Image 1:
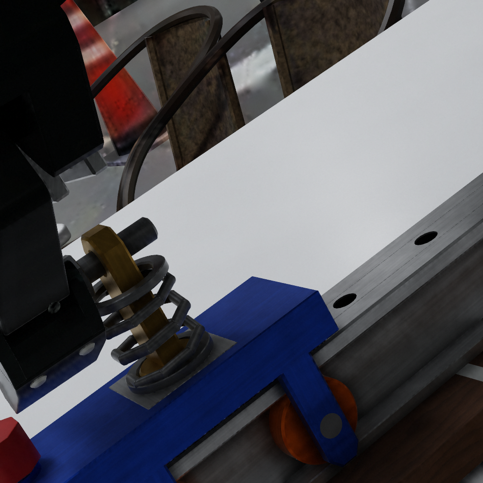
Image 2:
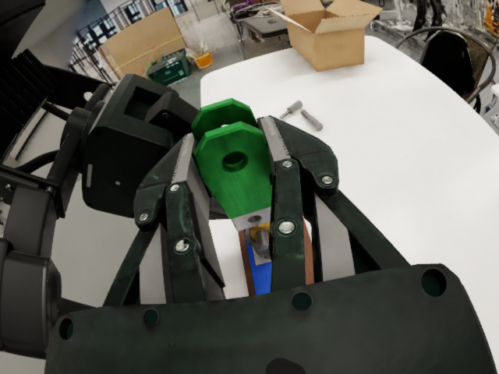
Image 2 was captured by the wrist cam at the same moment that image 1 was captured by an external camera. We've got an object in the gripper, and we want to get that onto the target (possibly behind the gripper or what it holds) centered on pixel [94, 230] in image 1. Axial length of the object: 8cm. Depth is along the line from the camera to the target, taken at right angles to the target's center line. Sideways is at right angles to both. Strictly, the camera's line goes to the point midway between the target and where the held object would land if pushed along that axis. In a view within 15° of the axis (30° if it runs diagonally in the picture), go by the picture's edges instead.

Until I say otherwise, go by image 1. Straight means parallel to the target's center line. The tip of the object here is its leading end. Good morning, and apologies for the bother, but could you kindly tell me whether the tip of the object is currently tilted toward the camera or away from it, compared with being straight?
Toward
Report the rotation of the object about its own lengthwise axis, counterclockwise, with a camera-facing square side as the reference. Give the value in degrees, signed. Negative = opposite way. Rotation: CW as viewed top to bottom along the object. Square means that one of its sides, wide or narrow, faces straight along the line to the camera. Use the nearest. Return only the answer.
19.0
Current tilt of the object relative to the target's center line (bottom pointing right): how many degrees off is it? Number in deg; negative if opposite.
2.1
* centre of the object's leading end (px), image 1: (68, 188)
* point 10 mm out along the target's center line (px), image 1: (76, 202)
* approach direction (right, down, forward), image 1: [0.46, 0.83, 0.30]
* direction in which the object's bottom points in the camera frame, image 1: [0.51, 0.83, 0.23]
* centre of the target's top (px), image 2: (258, 223)
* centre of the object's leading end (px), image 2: (252, 213)
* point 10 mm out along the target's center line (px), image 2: (254, 217)
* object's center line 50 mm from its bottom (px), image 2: (236, 164)
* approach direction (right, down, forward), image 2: [0.26, 0.55, 0.80]
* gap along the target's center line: 0.015 m
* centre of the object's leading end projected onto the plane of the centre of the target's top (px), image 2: (257, 222)
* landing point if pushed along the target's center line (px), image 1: (93, 231)
